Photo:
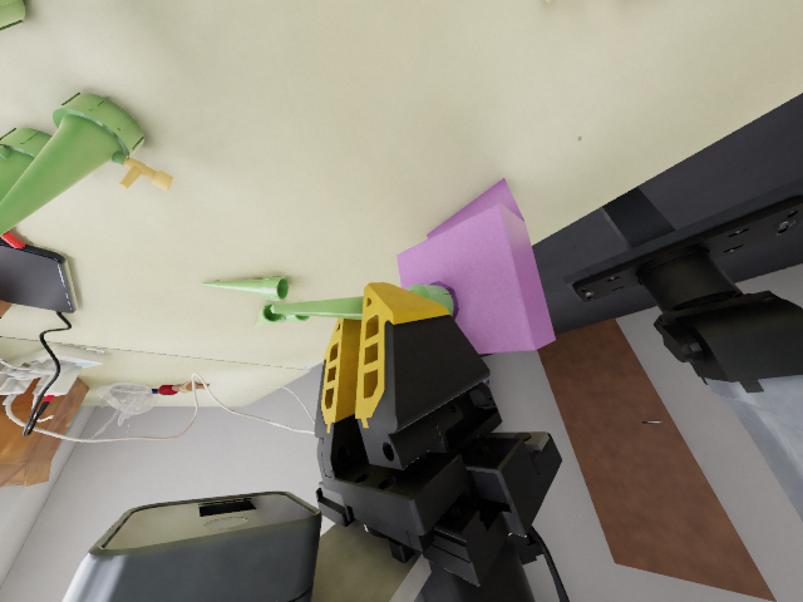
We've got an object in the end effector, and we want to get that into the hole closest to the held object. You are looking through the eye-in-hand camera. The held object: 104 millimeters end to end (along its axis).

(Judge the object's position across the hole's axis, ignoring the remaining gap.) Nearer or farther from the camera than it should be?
nearer
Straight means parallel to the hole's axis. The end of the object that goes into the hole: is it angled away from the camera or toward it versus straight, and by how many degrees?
Toward the camera, 6°
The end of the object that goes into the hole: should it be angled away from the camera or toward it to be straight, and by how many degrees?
Away from the camera, 6°
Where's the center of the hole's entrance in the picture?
[436, 306]
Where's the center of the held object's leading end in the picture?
[436, 307]
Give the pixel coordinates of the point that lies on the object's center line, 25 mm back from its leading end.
[410, 307]
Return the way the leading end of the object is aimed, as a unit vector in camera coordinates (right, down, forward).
[0.77, 0.01, 0.64]
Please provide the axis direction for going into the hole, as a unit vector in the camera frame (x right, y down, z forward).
[0.70, 0.01, 0.72]
